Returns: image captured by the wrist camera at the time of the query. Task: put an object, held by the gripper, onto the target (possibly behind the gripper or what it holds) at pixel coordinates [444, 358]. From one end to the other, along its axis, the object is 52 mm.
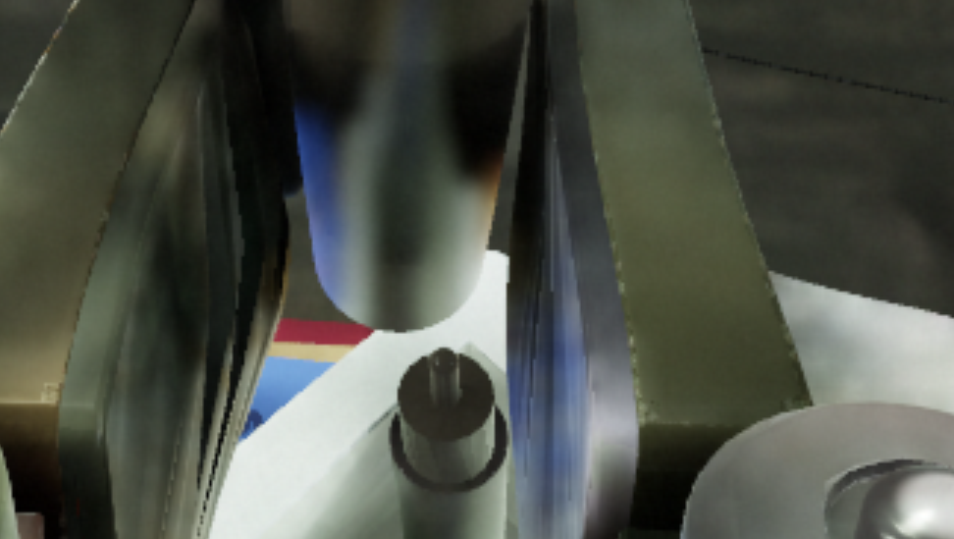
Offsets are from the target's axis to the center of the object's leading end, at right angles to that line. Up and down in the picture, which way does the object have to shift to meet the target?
Down
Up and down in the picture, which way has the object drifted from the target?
Up
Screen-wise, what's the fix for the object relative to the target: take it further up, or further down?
Take it further down on the screen.
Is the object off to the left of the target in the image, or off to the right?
It's off to the left.
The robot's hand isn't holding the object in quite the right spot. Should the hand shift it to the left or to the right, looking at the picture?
It should shift it to the right.
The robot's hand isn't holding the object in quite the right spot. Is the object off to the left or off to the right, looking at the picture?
It's off to the left.
